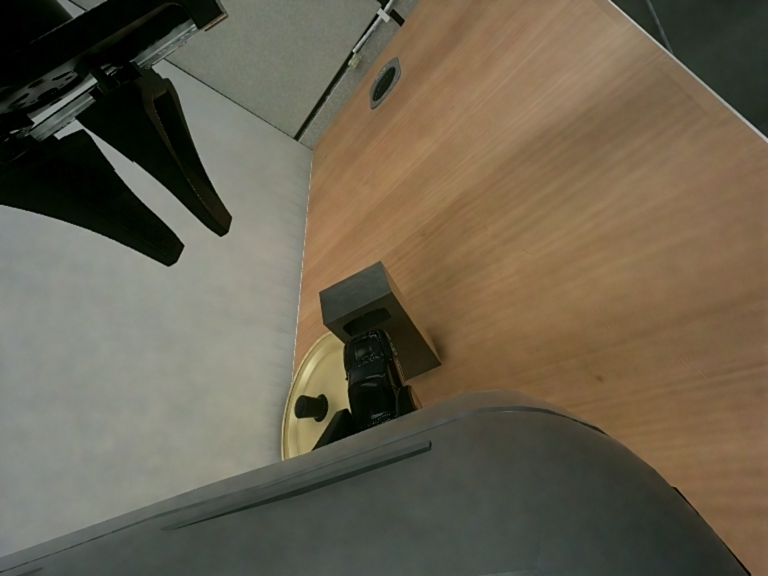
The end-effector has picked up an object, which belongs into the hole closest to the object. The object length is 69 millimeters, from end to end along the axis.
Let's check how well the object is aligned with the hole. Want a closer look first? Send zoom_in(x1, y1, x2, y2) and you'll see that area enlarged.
zoom_in(300, 280, 460, 440)
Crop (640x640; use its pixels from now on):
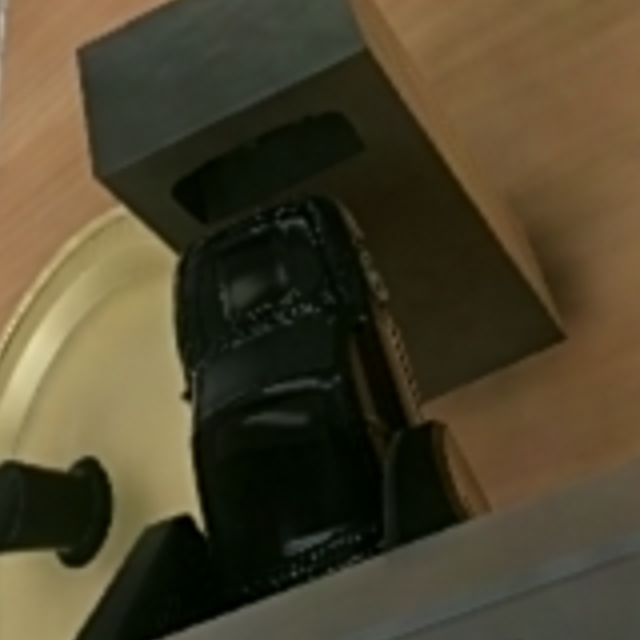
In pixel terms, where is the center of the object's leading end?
(254, 219)
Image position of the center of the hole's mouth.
(266, 166)
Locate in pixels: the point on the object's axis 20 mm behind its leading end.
(287, 347)
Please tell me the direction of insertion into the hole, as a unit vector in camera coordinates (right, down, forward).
[-0.23, -0.69, 0.69]
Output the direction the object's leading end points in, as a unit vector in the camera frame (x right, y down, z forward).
[-0.25, -0.78, 0.58]
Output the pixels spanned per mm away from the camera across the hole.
4.3
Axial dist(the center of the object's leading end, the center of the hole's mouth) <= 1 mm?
no
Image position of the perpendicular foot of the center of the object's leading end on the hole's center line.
(278, 214)
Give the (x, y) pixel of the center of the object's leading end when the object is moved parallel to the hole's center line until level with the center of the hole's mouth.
(243, 171)
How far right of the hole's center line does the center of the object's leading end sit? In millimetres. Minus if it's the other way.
-3.4
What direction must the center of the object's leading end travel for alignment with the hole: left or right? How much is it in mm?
right, 3.4 mm
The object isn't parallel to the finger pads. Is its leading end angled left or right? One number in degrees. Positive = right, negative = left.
-1
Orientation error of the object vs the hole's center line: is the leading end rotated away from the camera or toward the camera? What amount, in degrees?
toward, 8°
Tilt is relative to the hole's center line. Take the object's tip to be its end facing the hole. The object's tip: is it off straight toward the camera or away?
Toward, by 8°.
